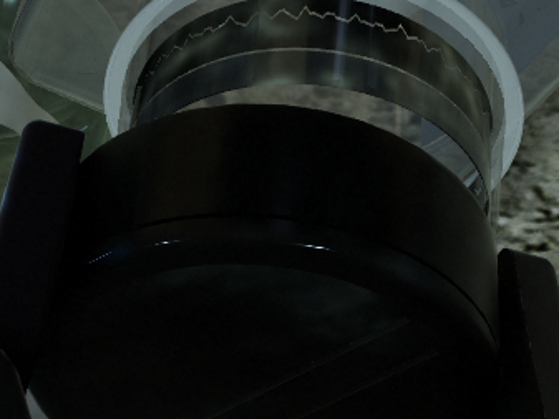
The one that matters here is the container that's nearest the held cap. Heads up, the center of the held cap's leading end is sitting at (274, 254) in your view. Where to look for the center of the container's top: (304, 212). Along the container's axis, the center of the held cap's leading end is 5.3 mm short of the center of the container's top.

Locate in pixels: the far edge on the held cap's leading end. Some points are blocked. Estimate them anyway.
(263, 377)

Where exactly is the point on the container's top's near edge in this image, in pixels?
(319, 75)

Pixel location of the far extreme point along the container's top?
(292, 325)

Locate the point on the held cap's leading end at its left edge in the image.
(51, 232)

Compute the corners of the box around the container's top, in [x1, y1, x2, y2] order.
[109, 76, 498, 325]

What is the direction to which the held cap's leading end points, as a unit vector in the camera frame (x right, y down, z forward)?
[0.04, -0.68, 0.73]

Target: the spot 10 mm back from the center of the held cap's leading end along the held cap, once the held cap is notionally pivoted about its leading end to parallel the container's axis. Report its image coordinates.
(267, 321)

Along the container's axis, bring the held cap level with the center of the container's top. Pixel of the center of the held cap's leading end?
(278, 220)

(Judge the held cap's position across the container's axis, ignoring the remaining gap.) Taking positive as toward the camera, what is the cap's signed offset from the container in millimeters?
-2 mm

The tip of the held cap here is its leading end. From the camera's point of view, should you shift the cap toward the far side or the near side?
The near side

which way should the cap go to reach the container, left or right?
right

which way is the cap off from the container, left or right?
left

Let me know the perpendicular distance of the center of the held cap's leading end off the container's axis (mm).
4
